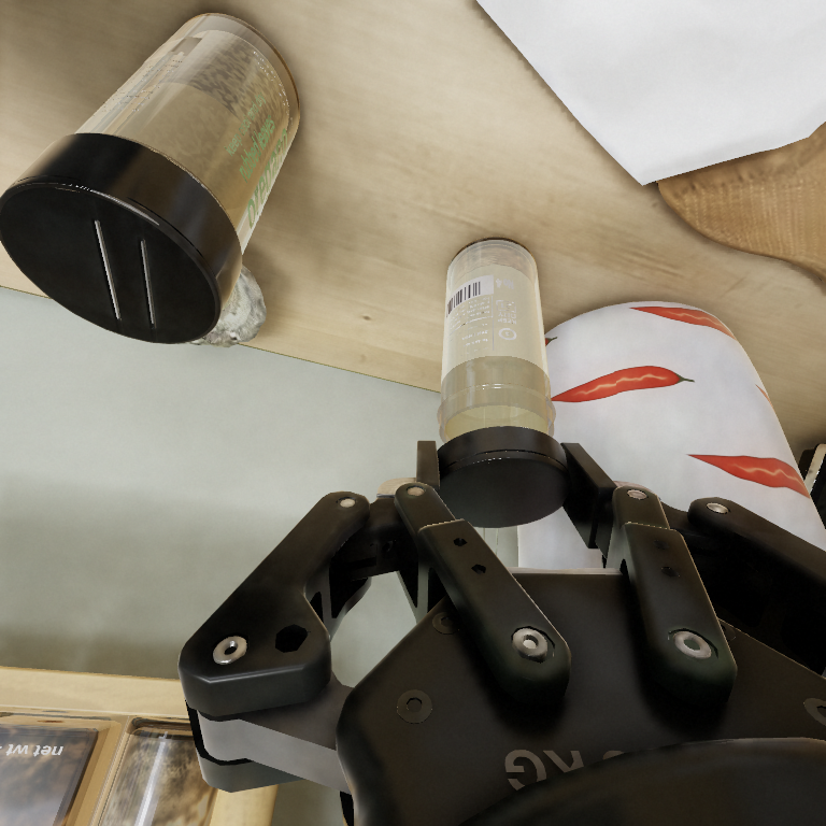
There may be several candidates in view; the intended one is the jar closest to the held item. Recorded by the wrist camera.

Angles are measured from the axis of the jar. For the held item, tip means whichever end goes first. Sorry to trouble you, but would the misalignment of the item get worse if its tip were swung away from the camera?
Yes

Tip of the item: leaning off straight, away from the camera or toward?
Away

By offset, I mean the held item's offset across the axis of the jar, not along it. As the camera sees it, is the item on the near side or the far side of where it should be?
the near side

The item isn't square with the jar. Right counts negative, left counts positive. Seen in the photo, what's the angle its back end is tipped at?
-5°

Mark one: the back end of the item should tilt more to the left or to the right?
left
